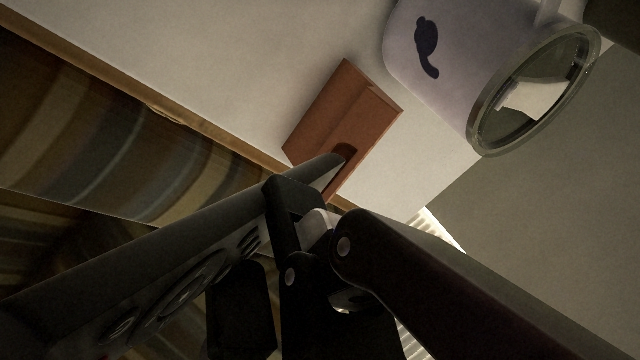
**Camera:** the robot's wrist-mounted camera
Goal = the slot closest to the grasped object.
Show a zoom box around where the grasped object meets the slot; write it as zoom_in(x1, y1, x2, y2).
zoom_in(120, 30, 450, 360)
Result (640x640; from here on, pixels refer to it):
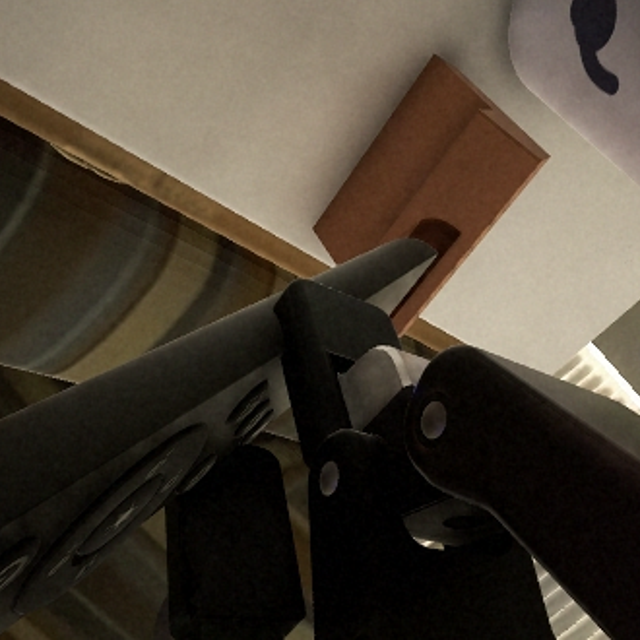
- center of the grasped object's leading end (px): [381, 286]
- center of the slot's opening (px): [408, 262]
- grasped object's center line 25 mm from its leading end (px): [344, 309]
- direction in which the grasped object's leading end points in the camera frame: [0.35, -0.22, 0.91]
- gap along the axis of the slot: 42.7 mm
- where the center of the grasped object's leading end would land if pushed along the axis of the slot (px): [424, 258]
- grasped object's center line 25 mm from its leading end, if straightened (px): [346, 309]

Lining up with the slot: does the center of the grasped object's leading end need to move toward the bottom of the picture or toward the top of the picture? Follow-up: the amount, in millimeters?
2.0 mm down

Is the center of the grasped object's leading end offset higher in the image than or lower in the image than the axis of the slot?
higher

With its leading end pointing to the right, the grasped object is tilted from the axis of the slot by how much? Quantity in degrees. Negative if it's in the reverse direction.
1

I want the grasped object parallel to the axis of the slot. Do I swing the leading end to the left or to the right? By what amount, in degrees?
1 degree left

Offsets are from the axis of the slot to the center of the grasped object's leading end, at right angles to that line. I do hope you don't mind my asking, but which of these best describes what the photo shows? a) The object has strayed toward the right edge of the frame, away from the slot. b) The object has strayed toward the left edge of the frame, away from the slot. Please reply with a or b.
a
